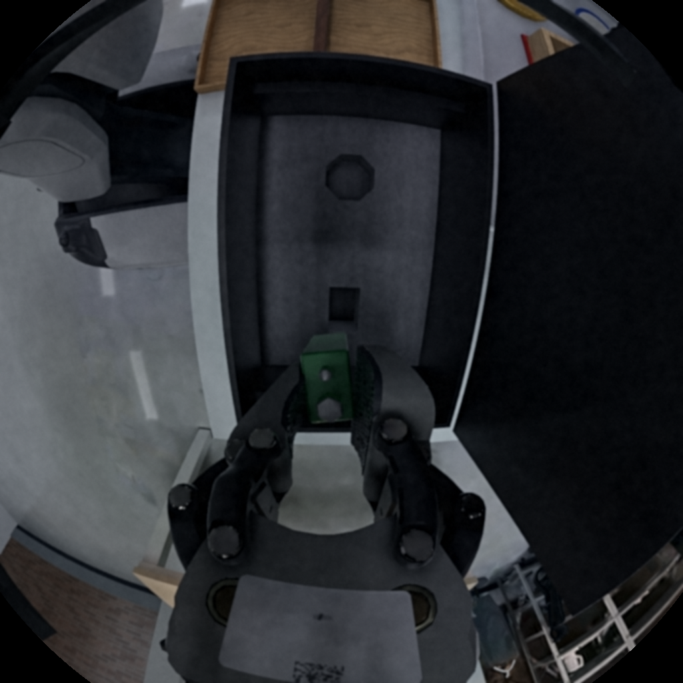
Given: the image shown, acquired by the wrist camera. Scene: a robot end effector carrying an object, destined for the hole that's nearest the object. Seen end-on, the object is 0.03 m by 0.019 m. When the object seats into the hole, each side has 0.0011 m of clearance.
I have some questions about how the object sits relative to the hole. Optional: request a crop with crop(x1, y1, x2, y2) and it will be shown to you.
crop(190, 250, 420, 480)
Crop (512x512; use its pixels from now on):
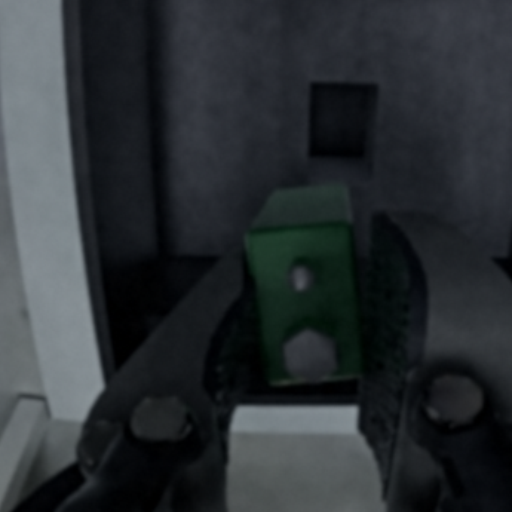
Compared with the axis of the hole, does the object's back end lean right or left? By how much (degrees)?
Left, 1°
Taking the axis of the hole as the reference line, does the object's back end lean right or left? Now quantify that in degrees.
Left, 1°
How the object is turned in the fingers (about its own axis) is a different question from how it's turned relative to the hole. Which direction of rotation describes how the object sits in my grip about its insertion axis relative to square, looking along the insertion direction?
Counterclockwise
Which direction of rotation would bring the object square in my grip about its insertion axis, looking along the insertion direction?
Clockwise
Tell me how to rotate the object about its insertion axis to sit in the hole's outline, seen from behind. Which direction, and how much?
Clockwise, 8 degrees
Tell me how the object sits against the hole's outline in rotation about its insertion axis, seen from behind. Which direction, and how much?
Counterclockwise, 8 degrees
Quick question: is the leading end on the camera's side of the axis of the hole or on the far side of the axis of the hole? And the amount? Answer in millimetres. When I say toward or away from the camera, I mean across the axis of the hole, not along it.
Far side, 14.1 mm
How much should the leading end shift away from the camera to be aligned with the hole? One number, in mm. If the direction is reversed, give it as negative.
-14.1
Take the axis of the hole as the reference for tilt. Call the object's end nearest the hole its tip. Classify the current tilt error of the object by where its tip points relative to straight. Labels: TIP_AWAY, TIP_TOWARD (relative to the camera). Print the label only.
TIP_AWAY
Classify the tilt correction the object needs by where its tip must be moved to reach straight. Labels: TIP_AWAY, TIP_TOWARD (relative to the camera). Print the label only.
TIP_TOWARD
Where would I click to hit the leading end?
(314, 244)
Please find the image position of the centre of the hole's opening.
(342, 132)
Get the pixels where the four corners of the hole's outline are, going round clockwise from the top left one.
(309, 81), (379, 83), (373, 182), (306, 181)
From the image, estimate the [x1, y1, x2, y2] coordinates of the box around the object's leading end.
[270, 182, 357, 304]
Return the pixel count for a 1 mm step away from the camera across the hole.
3.1
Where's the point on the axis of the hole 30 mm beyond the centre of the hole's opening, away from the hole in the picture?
(350, 164)
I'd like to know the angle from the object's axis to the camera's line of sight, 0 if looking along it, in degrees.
13°
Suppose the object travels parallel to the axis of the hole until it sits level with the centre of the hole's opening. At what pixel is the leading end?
(309, 181)
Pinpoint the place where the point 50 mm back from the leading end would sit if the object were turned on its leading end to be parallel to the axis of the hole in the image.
(325, 363)
